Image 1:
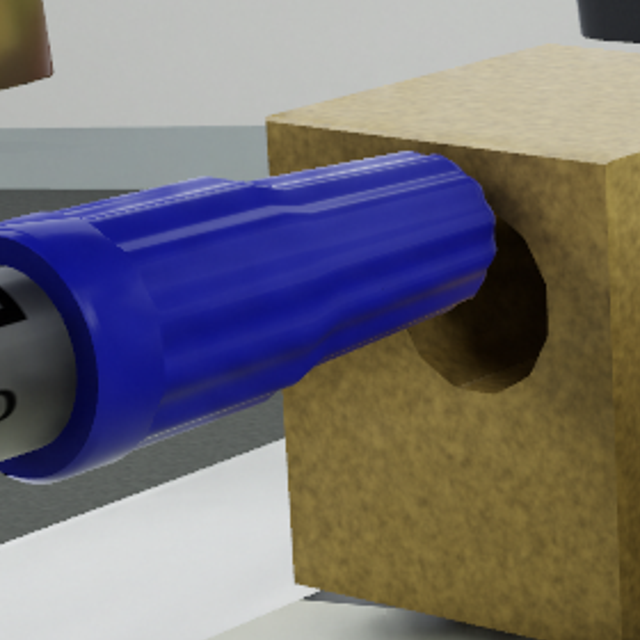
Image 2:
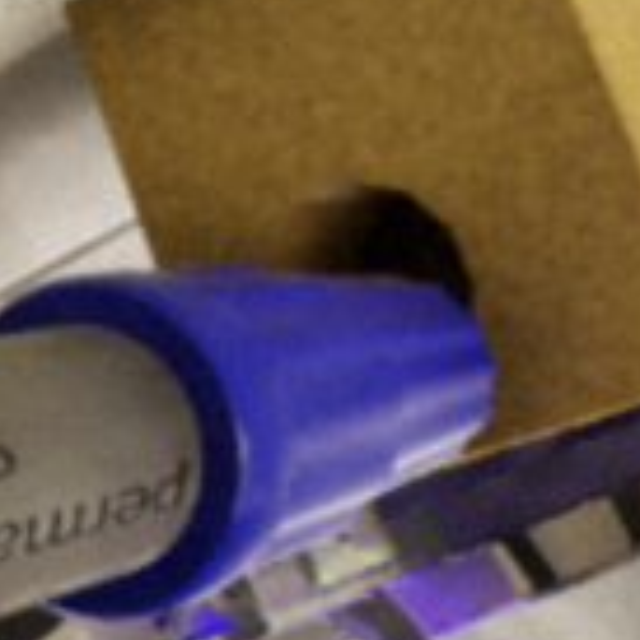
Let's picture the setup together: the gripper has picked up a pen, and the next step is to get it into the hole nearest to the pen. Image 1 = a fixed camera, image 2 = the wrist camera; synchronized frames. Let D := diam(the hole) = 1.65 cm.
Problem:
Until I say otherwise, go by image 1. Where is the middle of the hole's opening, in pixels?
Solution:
(471, 298)

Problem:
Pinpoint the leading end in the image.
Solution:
(442, 227)

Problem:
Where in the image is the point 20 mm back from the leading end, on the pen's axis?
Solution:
(283, 274)

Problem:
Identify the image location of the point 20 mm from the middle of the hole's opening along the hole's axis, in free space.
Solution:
(313, 351)

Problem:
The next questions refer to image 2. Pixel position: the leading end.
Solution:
(410, 369)

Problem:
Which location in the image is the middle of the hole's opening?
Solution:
(361, 296)

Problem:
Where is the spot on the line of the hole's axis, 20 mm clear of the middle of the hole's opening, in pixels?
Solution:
(248, 312)

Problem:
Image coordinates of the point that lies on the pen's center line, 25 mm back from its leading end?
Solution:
(269, 404)

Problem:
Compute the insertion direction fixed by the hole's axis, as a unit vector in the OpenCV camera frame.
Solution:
[0.57, 0.04, 0.82]

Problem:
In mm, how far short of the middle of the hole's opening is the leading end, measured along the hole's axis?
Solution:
1.0 mm

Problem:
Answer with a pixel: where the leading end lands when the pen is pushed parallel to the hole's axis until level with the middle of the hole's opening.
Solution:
(415, 368)

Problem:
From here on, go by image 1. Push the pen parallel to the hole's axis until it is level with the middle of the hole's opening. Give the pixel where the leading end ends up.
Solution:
(449, 224)

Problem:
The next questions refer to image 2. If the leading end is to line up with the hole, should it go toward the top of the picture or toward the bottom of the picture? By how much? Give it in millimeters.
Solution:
5.8 mm up
